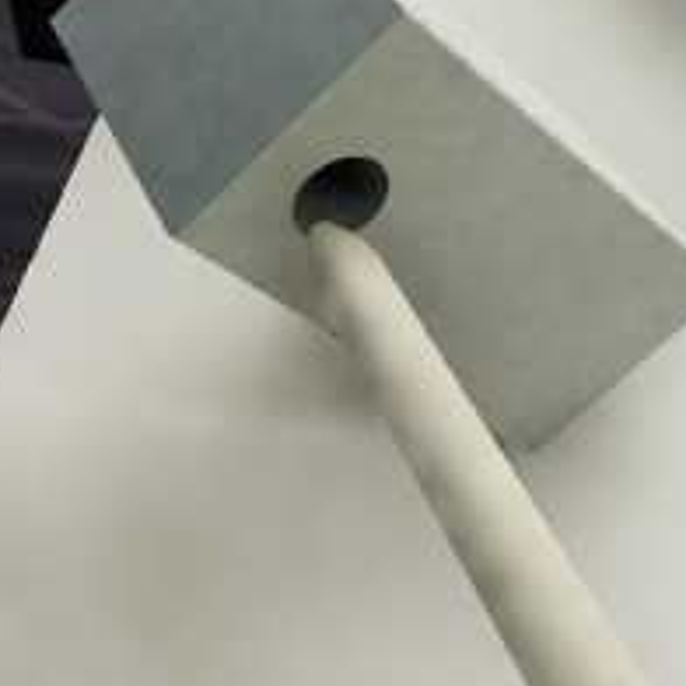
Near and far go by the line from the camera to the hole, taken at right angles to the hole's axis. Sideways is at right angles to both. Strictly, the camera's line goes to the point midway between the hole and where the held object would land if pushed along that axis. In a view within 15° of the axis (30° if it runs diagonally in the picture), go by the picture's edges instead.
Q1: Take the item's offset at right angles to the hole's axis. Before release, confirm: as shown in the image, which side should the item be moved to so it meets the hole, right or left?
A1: Right

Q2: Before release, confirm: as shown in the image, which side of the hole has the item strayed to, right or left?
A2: Left

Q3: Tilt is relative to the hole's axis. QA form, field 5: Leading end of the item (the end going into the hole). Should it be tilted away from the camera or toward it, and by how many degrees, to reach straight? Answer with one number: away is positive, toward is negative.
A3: -8°

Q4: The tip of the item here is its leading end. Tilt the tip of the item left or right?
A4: Left

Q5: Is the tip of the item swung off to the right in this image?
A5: Yes.

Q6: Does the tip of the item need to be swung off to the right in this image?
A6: No.

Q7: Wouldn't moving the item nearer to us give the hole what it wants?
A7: Yes
